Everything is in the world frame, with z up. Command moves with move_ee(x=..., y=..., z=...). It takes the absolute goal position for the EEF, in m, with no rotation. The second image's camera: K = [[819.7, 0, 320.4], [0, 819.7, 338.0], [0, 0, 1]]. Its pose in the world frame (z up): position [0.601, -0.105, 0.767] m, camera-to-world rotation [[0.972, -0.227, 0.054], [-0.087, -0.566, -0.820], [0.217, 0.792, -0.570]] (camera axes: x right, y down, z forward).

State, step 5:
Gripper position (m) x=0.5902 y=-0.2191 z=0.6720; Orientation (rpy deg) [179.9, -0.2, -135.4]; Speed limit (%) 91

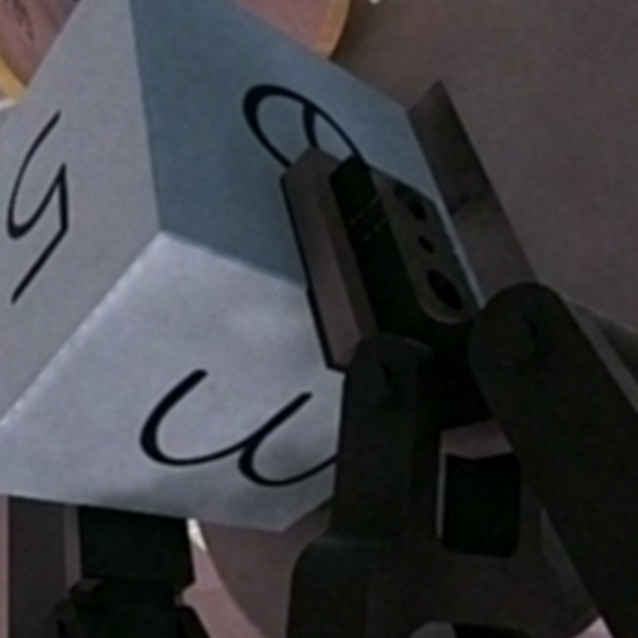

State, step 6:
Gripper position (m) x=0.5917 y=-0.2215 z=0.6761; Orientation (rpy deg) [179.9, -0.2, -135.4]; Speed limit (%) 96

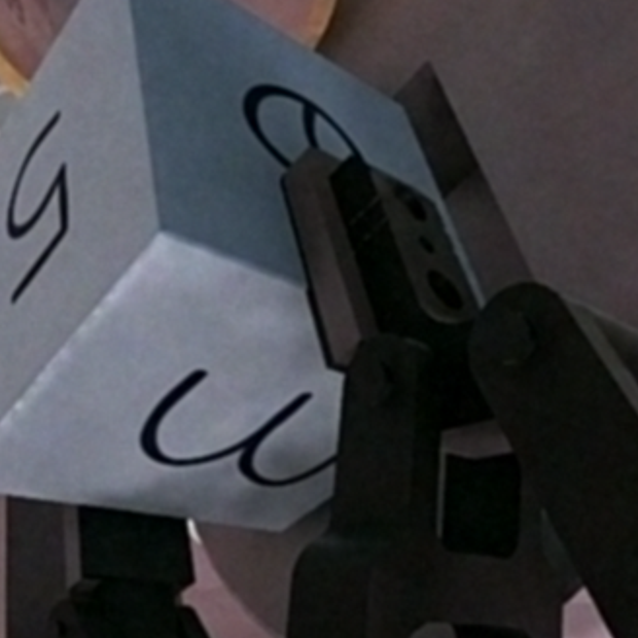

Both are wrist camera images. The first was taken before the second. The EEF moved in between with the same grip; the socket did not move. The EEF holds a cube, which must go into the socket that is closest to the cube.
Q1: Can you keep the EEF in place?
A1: move_ee(x=0.5917, y=-0.2215, z=0.6761)

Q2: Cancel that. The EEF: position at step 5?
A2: x=0.5902 y=-0.2191 z=0.6720

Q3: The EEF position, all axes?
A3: x=0.5917 y=-0.2215 z=0.6761

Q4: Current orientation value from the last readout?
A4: [179.9, -0.2, -135.4]

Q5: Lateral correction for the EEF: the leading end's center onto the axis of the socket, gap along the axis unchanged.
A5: move_ee(x=0.5974, y=-0.2158, z=0.6695)
